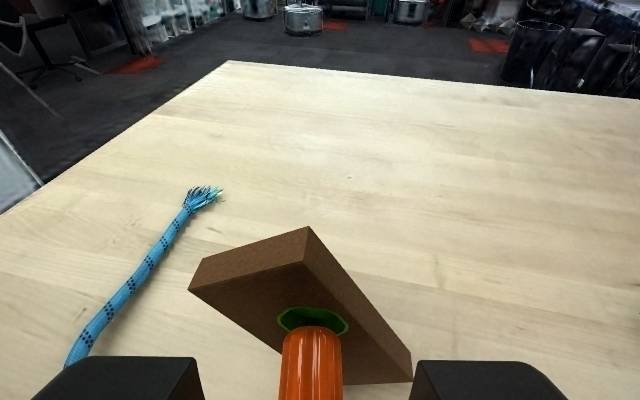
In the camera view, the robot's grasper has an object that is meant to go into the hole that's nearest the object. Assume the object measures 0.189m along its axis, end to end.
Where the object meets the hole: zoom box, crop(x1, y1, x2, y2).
crop(250, 270, 360, 380)
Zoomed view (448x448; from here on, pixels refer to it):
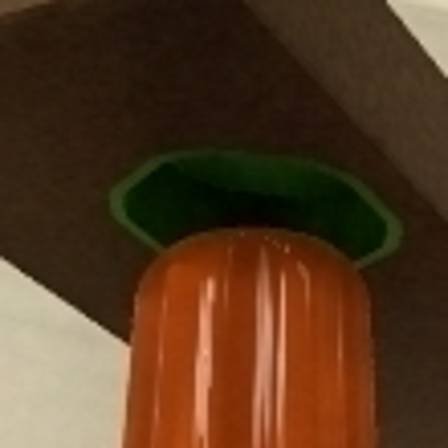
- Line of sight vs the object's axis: 69 deg
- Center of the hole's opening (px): [254, 220]

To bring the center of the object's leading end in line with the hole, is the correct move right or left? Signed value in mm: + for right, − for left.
-1
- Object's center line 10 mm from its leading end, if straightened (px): [243, 340]
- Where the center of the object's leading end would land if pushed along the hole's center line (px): [256, 233]
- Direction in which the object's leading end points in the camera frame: [0.01, -0.69, 0.72]

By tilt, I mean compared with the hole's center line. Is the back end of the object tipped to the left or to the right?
right

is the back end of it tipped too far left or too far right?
right
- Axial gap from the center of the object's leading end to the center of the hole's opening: 3 mm

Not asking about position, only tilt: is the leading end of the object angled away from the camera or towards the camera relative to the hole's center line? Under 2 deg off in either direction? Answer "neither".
neither
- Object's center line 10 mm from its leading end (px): [251, 341]

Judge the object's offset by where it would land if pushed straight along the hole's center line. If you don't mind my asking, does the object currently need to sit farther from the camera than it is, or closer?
closer
